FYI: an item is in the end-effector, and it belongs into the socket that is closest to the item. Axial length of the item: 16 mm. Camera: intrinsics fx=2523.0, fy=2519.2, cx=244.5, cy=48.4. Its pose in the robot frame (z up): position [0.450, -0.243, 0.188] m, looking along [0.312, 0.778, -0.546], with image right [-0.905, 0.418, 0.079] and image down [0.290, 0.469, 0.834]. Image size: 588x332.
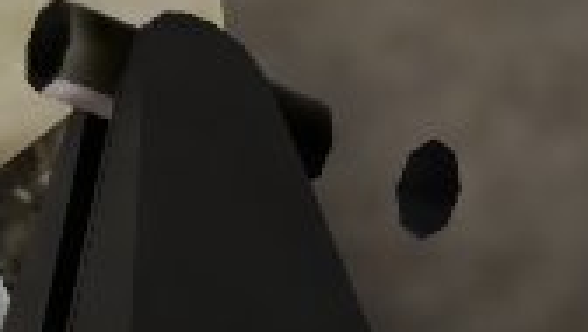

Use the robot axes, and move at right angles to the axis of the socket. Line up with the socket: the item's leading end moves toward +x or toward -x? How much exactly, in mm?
2 mm +x

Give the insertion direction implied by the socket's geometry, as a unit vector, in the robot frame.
[-0.41, 0.91, 0.00]

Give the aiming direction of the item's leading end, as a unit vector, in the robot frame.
[-0.47, 0.88, 0.05]

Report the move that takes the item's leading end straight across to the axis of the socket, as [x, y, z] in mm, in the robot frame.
[1.8, 0.8, -1.7]

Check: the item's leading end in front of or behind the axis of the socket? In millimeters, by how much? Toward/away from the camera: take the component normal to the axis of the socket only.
3 mm in front

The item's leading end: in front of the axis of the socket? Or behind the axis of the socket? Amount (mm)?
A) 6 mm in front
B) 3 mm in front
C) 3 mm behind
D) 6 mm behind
B

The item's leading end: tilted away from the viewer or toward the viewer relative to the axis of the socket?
Toward
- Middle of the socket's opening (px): (428, 188)
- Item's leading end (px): (308, 142)
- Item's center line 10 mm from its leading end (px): (154, 84)
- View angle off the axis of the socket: 49°
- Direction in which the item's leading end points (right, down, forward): [0.80, 0.32, 0.51]
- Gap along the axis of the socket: 11 mm
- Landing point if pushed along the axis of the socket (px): (456, 200)
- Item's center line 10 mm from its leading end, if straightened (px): (163, 85)
